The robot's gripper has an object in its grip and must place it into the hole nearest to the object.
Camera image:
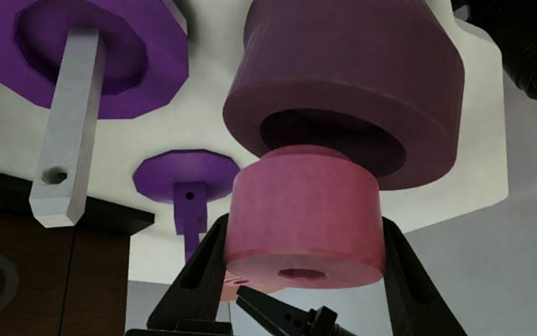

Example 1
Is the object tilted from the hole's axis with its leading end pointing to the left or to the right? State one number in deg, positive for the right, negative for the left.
-12
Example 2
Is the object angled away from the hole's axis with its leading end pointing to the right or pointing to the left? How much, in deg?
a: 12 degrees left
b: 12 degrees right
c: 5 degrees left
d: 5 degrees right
a
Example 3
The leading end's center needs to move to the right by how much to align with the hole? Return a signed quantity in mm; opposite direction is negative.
9.5
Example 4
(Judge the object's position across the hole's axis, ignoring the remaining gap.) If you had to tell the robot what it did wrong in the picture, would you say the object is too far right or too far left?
I'd say it's too far left.
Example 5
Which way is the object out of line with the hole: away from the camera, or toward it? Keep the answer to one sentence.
It is out of line away from the camera.
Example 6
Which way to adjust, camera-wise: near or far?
Near.
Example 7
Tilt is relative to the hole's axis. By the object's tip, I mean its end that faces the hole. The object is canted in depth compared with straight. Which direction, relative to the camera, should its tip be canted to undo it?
Toward the camera
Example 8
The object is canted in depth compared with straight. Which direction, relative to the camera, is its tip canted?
Away from the camera
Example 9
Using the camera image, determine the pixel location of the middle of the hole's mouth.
[328, 149]
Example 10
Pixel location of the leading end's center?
[304, 171]
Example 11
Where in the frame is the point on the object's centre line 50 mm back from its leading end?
[302, 261]
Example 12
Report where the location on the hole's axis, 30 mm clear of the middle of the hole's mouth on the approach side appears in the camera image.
[315, 202]
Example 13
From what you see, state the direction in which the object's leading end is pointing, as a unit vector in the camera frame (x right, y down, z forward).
[0.07, -0.87, 0.49]
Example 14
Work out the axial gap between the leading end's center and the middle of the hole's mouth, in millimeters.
11.3 mm
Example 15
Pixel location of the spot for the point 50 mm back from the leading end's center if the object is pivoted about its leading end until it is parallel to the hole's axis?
[280, 260]
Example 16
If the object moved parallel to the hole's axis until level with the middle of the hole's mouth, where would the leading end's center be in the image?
[309, 152]
